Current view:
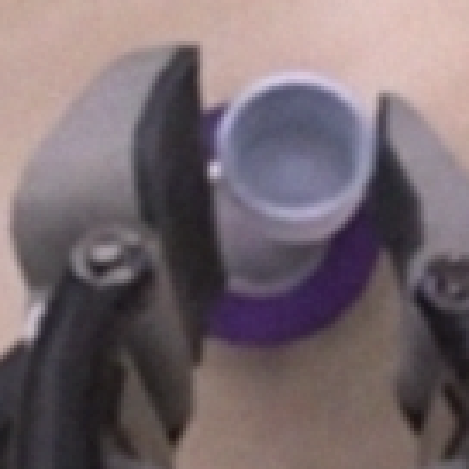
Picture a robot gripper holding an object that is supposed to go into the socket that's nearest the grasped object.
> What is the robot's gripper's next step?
Tilt the object's top 15° toward the bottom of the picture, pivoting on its leading end. Move the object 9.2 mm left and 6.3 mm toward the bottom of the picture. Then guide it straight in.
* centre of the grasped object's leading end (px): [297, 187]
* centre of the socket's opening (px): [257, 221]
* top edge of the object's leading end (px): [297, 133]
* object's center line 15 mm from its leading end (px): [296, 159]
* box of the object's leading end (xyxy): [239, 134, 357, 244]
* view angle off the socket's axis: 5°
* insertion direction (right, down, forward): [0.03, 0.23, 0.97]

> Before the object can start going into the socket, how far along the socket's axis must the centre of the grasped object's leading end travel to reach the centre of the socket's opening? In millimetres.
Unclear when looking along the axis: roughly 6 to 23 mm. A side view would settle it.
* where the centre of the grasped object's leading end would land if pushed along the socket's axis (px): [298, 193]
